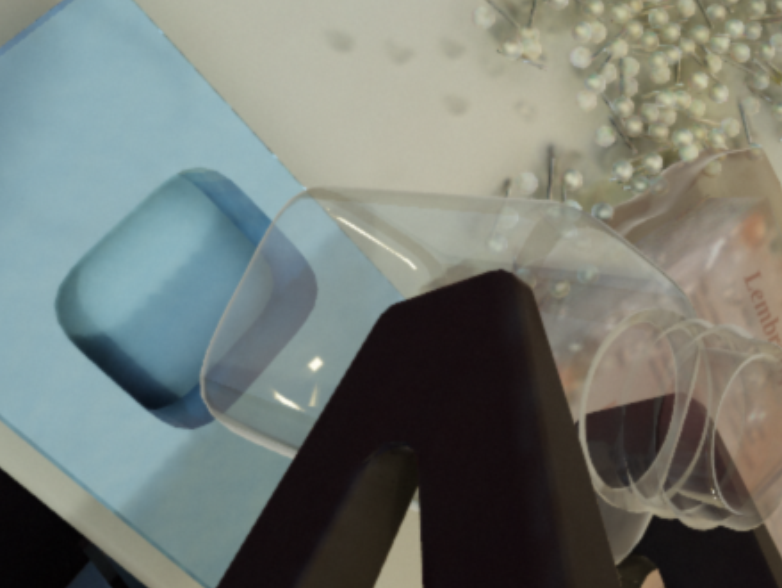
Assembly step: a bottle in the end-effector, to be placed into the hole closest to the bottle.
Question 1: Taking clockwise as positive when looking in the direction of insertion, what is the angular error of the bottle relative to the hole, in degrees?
-17.4°

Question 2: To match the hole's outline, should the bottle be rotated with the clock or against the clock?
with

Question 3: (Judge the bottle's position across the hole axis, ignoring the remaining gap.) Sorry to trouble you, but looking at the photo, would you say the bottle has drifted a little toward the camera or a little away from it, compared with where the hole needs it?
away

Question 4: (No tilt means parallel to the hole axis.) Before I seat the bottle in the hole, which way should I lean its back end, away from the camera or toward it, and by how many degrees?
Toward the camera, by 8.9 degrees.

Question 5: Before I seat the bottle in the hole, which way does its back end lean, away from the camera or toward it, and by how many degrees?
Away from the camera, by 8.9 degrees.

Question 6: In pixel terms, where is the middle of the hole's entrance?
(196, 296)

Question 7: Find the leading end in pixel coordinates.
(327, 328)

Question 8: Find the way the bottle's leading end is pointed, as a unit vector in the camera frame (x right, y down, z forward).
[-0.72, 0.00, 0.69]

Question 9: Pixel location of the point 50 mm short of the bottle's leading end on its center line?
(665, 412)

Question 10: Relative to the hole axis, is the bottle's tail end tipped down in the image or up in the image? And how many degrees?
Down, 1.0°

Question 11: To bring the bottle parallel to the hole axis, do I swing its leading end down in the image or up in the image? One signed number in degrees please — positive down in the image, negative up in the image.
1.0

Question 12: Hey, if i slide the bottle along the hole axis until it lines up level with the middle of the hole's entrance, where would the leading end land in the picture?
(217, 305)

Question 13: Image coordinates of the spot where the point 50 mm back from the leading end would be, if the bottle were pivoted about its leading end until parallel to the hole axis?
(603, 388)
